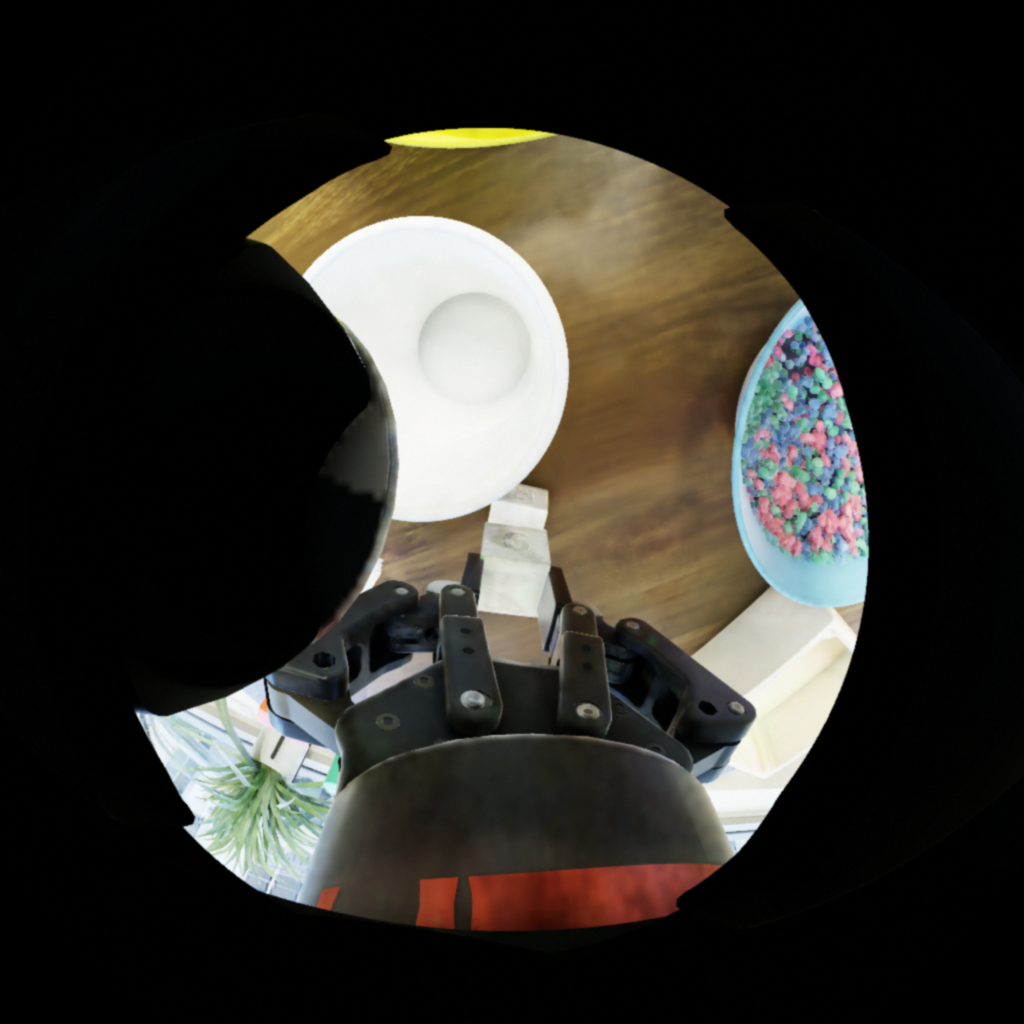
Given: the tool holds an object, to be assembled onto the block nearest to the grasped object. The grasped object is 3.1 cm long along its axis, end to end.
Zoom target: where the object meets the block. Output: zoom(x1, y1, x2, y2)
zoom(460, 470, 600, 610)
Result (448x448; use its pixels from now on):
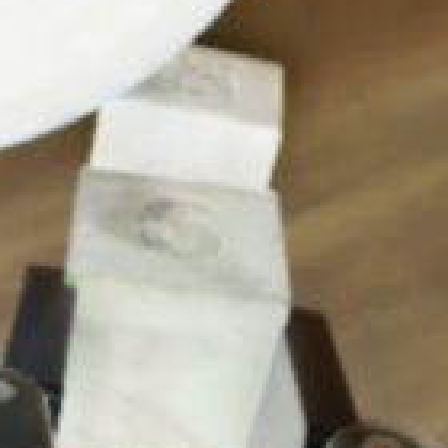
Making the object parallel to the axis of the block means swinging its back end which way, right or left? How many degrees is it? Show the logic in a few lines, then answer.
Leading end at (165, 260)
30 mm back along its center line: (161, 375)
If it were straight, that would be at (145, 375)
The difference has a component of 15.8 px right
At about 7.44 px/mm, that's 15.8 / 7.44 = 2.1 mm
Its back end leans asin(2.1 / 30) = 4° that way, so its leading end points left
Final answer: Left, 4 degrees
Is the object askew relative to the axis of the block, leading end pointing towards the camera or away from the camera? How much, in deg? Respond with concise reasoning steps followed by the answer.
If it were straight, the object would be seen about 31° from end-on
It's seen about 31° from end-on
Its back end leans 31 - 31 = 0°
Final answer: 0 degrees
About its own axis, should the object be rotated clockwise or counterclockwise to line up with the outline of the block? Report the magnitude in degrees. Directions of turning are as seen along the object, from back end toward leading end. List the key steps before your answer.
Across its leading end, its midline runs from (68, 248) to (262, 272)
Matched to the block, that would run from (69, 243) to (261, 277)
So it's rolled about 3° counterclockwise
Final answer: Clockwise, 3 degrees
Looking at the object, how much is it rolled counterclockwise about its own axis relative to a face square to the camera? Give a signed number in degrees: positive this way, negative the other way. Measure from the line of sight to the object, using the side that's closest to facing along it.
-6
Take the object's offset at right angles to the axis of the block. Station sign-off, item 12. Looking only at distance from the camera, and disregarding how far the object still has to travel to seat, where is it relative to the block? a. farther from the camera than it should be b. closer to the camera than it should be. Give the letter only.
a
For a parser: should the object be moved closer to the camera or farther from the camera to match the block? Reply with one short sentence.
It should be moved closer to the camera.
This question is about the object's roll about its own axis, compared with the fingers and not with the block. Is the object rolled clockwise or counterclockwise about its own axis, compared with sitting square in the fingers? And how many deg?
Counterclockwise, 3 degrees
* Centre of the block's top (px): (175, 191)
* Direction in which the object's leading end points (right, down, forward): [0.02, -0.43, 0.90]
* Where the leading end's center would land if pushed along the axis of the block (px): (175, 205)
